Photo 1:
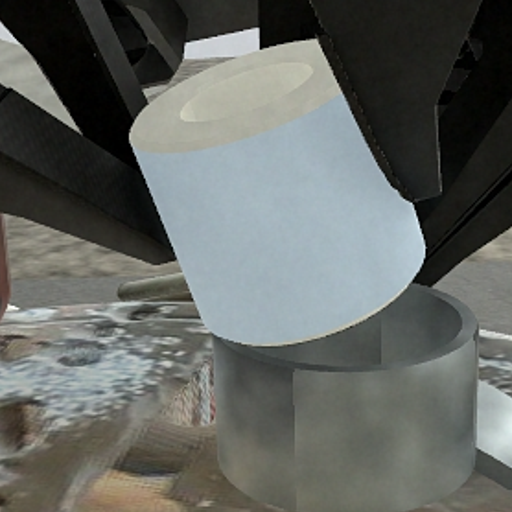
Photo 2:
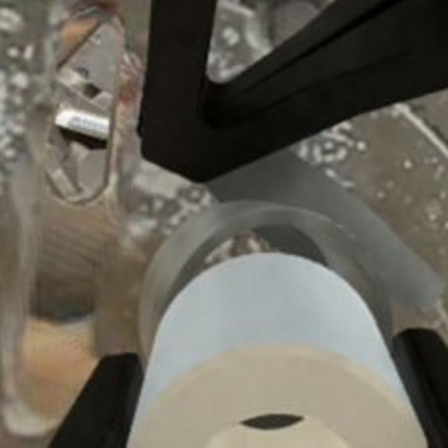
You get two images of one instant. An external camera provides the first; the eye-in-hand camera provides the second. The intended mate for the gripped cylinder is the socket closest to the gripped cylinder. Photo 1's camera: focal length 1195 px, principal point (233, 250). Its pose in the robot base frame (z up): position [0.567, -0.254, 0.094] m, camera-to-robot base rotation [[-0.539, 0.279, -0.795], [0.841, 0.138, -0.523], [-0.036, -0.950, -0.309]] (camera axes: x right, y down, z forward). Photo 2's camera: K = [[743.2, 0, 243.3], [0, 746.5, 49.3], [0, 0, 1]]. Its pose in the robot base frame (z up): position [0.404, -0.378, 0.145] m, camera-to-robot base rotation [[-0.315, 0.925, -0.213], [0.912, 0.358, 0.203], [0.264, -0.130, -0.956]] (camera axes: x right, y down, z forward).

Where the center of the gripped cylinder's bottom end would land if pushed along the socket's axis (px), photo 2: (256, 352)
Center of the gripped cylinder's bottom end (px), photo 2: (267, 363)
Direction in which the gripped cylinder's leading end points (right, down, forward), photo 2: [0.00, -0.05, 1.00]
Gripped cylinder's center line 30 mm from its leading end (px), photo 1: (249, 102)
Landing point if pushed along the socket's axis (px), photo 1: (314, 323)
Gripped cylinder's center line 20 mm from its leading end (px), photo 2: (273, 439)

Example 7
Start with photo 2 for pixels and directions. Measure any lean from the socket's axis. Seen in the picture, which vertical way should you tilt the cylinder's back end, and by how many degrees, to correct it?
Up, 11°
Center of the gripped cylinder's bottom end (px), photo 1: (314, 285)
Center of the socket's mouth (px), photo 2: (280, 335)
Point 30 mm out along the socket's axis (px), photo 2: (358, 394)

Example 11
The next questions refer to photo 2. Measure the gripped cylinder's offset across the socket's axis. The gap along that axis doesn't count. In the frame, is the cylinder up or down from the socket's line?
It's down from the line in the frame.

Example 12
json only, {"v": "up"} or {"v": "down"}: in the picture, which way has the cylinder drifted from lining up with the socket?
{"v": "down"}
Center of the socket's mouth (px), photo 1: (344, 319)

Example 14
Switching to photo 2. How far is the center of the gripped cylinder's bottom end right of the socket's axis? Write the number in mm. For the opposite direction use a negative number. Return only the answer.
-4

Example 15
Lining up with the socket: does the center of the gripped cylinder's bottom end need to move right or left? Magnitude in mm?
Right, 4 mm

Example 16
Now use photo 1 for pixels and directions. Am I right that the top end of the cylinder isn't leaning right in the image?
Yes

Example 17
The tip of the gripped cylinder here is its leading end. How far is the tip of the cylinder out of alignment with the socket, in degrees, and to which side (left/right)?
16 degrees, right

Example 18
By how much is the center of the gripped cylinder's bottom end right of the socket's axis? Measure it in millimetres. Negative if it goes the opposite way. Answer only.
-4

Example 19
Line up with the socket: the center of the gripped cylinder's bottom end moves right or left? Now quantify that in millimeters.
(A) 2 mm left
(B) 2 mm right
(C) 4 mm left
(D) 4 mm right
D
